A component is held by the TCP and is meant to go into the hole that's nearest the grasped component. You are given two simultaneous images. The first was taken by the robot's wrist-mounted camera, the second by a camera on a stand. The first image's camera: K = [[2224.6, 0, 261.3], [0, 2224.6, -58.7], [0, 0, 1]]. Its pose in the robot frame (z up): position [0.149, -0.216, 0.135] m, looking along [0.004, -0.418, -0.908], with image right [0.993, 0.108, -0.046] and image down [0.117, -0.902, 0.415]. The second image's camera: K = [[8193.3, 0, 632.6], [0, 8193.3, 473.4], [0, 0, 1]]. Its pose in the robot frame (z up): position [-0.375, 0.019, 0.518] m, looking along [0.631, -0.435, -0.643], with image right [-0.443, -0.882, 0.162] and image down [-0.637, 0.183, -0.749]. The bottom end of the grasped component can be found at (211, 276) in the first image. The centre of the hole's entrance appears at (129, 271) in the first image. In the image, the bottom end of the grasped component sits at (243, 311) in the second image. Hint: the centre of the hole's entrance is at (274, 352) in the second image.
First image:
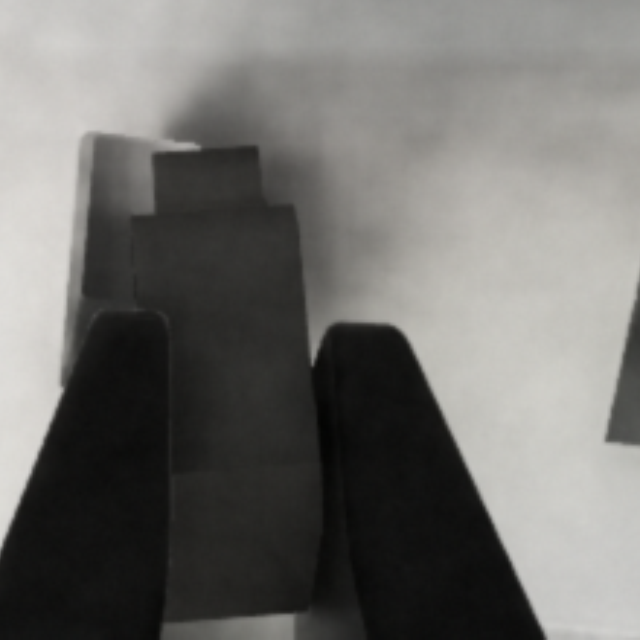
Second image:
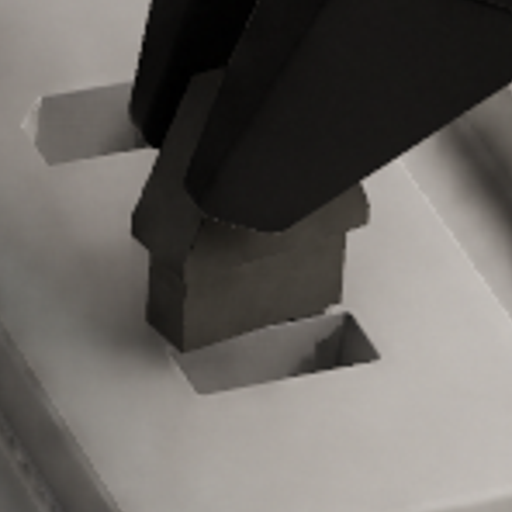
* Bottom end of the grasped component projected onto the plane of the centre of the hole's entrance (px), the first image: (212, 267)
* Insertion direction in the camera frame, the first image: [0.05, -0.42, 0.91]
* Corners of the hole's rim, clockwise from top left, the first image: (81, 131), (203, 145), (174, 403), (59, 390)

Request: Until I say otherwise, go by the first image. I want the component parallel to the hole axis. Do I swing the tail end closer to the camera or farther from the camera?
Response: Farther

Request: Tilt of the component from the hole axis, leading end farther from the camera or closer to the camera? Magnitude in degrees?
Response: Farther, 2°
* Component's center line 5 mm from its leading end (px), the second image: (247, 268)

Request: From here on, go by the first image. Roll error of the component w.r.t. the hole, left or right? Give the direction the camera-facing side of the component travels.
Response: Left

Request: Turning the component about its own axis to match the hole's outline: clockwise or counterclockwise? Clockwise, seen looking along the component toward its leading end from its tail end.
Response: Clockwise

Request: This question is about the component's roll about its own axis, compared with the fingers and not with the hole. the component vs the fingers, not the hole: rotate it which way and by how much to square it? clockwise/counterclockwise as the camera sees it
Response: clockwise, 9°

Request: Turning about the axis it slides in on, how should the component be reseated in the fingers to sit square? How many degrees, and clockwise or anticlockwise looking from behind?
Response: 9 degrees clockwise
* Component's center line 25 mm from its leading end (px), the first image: (237, 534)
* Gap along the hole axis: 1.1 mm

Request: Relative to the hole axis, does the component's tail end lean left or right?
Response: Right

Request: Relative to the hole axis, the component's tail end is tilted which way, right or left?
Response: Right
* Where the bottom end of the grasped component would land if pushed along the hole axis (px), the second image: (242, 320)
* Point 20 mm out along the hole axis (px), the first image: (93, 470)
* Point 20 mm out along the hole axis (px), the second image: (302, 191)

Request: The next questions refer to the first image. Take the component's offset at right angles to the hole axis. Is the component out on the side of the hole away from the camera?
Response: No

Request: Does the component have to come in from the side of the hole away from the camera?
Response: No
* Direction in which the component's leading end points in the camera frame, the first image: [-0.08, -0.41, 0.91]
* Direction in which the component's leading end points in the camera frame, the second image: [-0.09, 0.82, 0.57]

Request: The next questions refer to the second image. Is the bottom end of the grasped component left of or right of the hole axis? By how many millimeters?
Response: Left, 3.6 mm

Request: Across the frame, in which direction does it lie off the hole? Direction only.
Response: left
